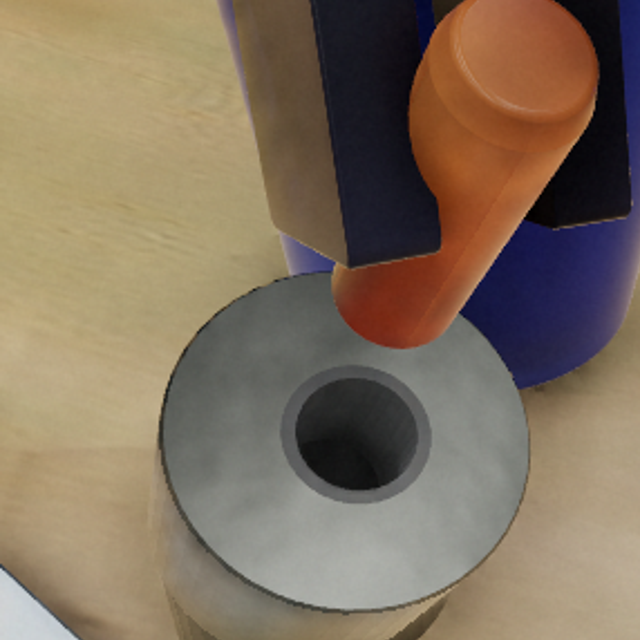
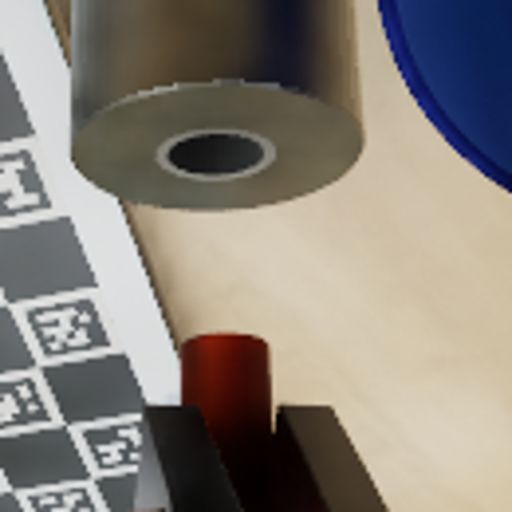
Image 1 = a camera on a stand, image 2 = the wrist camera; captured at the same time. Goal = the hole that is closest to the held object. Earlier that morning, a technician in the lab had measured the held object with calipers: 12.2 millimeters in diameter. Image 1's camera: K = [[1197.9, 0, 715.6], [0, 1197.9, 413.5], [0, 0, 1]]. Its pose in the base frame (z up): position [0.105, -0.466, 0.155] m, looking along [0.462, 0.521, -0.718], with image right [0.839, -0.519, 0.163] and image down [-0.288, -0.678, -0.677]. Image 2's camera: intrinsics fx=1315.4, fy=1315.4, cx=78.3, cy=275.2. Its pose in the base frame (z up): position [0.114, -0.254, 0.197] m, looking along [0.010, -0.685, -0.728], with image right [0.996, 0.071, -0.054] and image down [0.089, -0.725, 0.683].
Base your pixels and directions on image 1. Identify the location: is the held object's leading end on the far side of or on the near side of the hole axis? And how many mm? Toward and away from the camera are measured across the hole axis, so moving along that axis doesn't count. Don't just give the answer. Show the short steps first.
Image 1: leading end at [394, 293], hole at [357, 433]
Image 2: leading end at [224, 343], hole at [215, 155]
Let g be the gap along the axis, d the offset away from image 1's camera, and s the offset to the right in image 1
s ≈ -3.6 mm
In image 1 it looks 13.7 mm out along the axis: 0.35 g + 0.93 d + 0.03 s = 13.7
In image 2 it looks 25.3 mm out along the axis: 0.9 g - 0.25 d + 0.35 s = 25.3
Solving: g = 30.5 mm, d = 3.4 mm
Final answer: Far side, 3.4 mm
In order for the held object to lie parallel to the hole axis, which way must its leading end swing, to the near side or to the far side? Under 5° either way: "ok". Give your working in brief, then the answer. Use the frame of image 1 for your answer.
If it were straight, the held object would be seen about 27° from end-on
It's seen about 26° from end-on
Its back end leans 27 - 26 = 1° to the near side, so its leading end points to the far side
Final answer: ok
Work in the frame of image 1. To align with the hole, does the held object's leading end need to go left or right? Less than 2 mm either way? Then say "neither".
Right
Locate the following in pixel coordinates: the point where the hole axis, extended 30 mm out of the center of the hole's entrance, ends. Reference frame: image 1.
[413, 338]
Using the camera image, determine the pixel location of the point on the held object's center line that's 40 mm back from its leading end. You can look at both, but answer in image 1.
[516, 69]
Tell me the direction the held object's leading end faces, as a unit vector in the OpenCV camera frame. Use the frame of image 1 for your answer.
[-0.44, 0.31, 0.84]
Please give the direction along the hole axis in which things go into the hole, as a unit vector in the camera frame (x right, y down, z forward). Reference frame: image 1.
[-0.43, 0.32, 0.84]
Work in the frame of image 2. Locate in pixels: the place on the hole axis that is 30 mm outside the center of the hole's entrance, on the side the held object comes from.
[220, 352]
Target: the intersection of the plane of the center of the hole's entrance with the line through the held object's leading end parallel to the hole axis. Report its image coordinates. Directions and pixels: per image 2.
[219, 140]
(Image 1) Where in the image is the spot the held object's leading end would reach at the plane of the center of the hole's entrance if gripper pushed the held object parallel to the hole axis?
[342, 396]
